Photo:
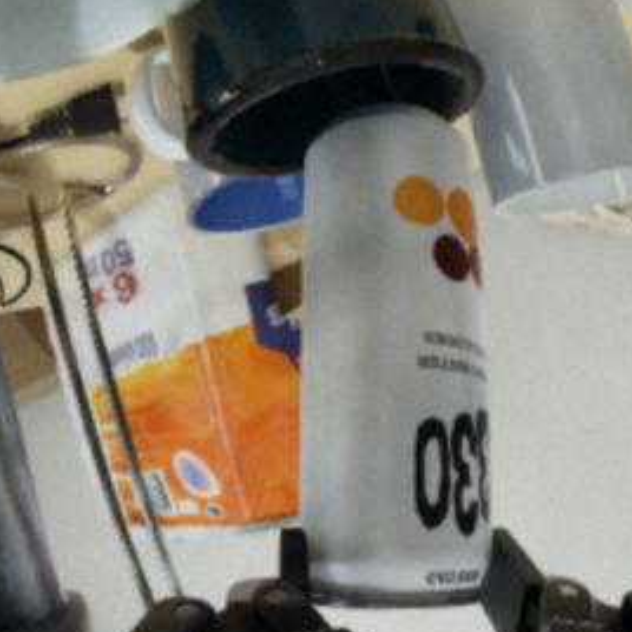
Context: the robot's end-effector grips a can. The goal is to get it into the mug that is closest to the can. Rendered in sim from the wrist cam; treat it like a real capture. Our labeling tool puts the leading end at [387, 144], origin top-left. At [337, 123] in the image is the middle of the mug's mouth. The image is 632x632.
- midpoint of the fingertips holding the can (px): [392, 557]
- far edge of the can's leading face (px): [392, 181]
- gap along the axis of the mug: 12.3 mm
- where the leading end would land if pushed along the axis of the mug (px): [377, 112]

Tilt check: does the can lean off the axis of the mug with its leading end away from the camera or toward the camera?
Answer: away

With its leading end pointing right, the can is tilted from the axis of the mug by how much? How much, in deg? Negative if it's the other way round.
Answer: 11

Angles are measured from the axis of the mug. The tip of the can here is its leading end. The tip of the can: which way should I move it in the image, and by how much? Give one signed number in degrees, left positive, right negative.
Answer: 11°

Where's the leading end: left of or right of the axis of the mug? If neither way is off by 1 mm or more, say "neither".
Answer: right

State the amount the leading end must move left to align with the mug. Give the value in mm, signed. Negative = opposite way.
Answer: 13.7
